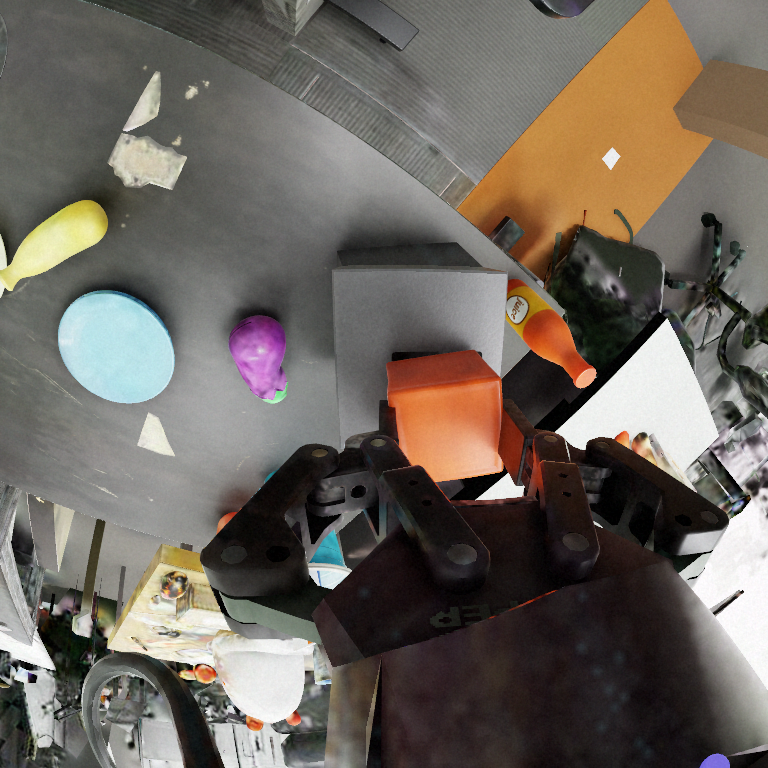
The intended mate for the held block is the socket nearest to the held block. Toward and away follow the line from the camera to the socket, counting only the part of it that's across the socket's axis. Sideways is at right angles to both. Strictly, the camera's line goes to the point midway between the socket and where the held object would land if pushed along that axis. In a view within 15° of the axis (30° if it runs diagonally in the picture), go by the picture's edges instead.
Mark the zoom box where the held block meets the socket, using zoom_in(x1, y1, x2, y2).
zoom_in(350, 310, 540, 500)
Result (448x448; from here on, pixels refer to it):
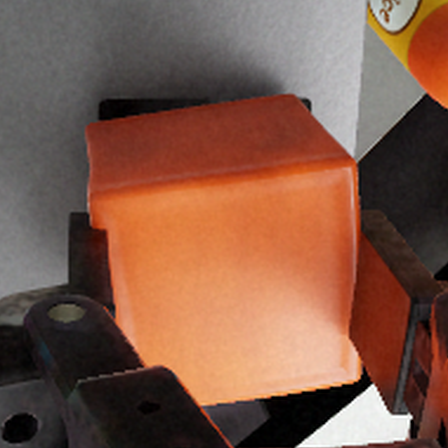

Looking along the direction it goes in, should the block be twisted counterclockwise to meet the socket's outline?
No.

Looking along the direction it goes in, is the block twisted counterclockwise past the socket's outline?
Yes.

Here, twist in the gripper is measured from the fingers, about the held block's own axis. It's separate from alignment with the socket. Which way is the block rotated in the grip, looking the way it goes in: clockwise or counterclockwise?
counterclockwise

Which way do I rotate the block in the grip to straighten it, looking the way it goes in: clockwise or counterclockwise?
clockwise
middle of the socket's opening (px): (202, 198)
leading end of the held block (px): (200, 203)
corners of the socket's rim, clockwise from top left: (96, 97), (312, 98), (296, 288), (96, 292)
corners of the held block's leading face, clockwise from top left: (82, 120), (295, 90), (307, 277), (110, 307)
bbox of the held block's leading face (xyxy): [82, 90, 307, 307]
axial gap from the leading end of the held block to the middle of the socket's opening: 2.0 mm
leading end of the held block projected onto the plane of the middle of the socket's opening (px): (199, 199)
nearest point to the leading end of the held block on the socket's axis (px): (203, 201)
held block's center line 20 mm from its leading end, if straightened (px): (213, 238)
